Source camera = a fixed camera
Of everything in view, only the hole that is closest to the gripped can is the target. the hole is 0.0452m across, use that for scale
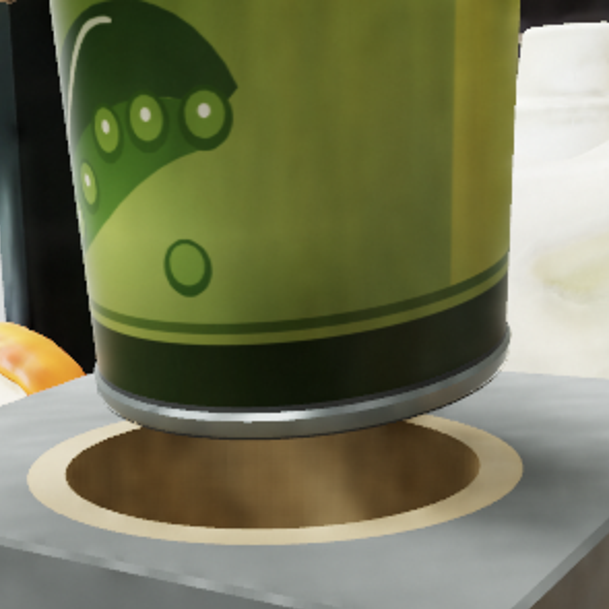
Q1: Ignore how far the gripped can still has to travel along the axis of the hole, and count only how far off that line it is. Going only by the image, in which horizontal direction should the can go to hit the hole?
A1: Leftward

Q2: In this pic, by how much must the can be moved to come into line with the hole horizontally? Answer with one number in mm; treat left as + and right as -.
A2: +3.1 mm

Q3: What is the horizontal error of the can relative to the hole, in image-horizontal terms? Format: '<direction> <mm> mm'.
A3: right 3.1 mm

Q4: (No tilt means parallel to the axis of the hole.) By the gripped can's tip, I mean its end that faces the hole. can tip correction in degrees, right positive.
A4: -3.5

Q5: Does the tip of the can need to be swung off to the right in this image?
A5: No.

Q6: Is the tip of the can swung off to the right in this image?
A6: Yes.

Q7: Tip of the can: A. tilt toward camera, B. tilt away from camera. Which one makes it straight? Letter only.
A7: A

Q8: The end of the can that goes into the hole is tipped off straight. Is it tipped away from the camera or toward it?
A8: away
